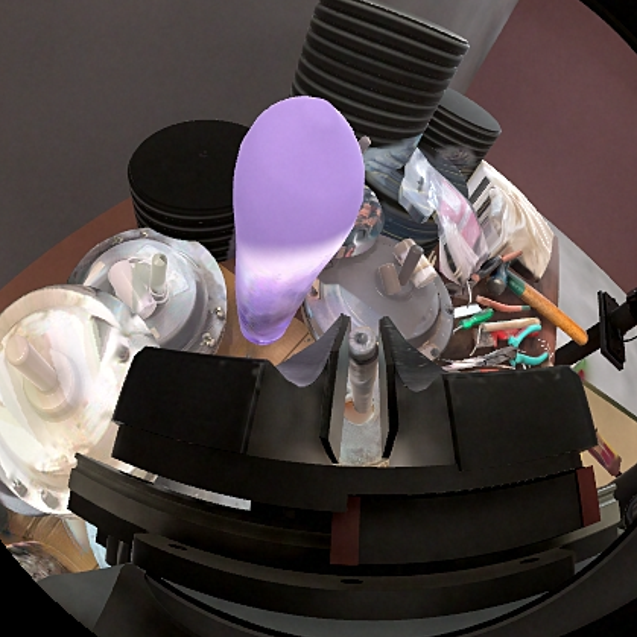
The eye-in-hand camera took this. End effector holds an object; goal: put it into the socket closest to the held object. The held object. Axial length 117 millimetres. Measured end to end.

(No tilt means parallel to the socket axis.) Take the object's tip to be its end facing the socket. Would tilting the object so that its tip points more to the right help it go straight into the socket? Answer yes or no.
no
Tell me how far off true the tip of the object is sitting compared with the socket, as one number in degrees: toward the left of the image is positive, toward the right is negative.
-19°
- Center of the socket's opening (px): (358, 407)
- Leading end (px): (362, 404)
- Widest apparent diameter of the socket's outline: 35 px
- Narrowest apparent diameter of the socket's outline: 32 px
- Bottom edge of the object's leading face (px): (362, 413)
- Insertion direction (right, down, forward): [-0.34, 0.59, 0.73]
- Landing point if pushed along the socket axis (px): (358, 407)
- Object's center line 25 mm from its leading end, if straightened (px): (374, 396)
